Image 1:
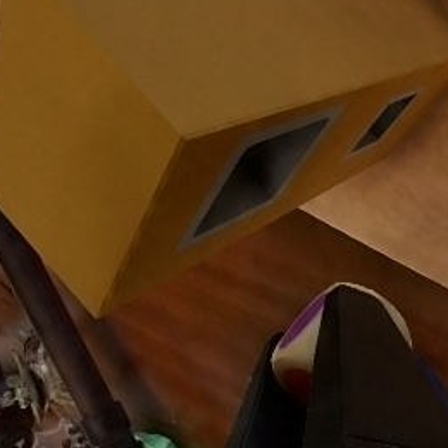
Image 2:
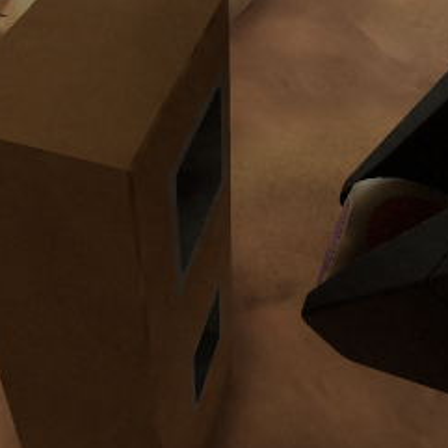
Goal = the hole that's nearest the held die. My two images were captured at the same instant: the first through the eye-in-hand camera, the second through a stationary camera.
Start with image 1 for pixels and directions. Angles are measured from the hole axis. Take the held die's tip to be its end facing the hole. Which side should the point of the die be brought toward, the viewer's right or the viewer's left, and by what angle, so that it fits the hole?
The viewer's right, 6°
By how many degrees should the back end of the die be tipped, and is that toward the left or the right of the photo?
6°, toward the left.
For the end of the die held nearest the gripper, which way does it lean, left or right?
right
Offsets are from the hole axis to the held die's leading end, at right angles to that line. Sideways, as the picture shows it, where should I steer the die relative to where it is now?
Further right
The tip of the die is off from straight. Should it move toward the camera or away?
away
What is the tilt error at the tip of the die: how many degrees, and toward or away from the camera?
10° toward the camera
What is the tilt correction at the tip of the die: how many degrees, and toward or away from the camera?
10° away from the camera
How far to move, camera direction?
4 mm toward the camera.
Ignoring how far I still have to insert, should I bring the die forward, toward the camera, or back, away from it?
I should bring it forward.
